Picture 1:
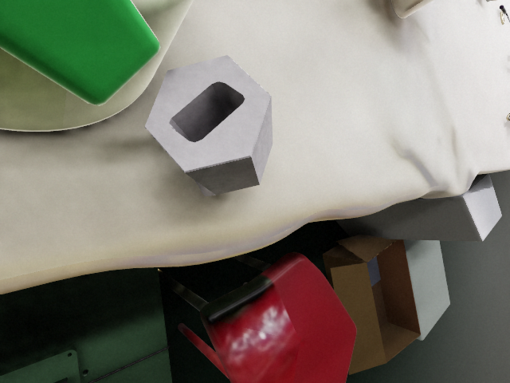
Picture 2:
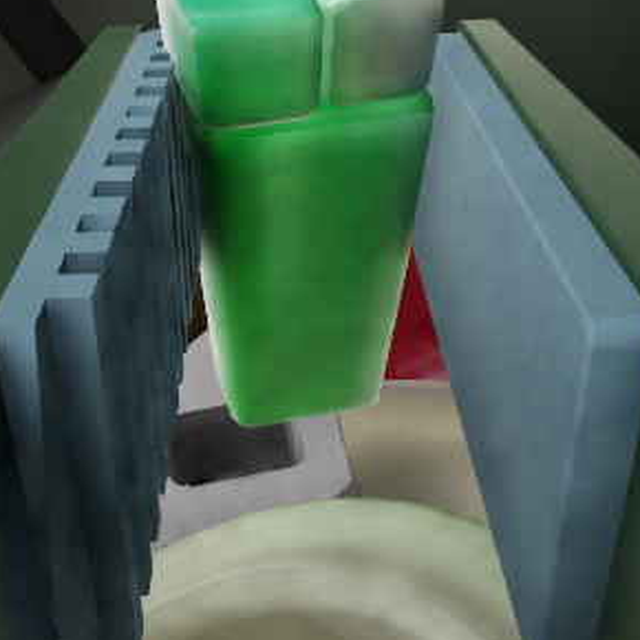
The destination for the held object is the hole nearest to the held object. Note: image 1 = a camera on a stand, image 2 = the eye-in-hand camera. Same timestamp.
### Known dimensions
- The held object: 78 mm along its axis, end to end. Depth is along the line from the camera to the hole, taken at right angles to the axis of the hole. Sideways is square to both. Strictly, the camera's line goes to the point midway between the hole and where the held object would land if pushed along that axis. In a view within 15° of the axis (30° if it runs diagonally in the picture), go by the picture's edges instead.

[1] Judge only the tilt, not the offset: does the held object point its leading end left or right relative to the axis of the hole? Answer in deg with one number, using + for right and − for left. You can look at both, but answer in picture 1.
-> 4
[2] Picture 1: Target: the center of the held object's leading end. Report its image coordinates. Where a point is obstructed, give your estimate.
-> (119, 70)
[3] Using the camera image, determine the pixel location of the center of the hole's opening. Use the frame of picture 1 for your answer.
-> (206, 110)
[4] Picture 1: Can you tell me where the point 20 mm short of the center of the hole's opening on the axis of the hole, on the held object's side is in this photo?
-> (186, 73)
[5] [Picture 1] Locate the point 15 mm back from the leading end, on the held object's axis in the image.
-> (61, 16)
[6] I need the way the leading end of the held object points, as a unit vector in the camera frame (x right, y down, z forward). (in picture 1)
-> [0.15, 0.15, 0.98]
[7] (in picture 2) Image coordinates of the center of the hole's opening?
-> (228, 441)
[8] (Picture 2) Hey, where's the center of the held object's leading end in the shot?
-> (296, 391)
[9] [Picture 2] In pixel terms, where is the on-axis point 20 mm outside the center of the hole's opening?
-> (214, 395)
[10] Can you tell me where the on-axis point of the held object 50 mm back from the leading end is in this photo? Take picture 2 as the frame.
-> (308, 190)
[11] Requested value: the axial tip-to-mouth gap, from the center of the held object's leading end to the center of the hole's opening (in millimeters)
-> 28.0 mm
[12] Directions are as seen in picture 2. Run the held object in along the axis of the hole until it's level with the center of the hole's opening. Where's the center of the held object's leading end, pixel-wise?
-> (304, 456)
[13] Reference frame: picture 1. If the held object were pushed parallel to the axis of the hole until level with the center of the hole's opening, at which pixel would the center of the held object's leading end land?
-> (169, 123)
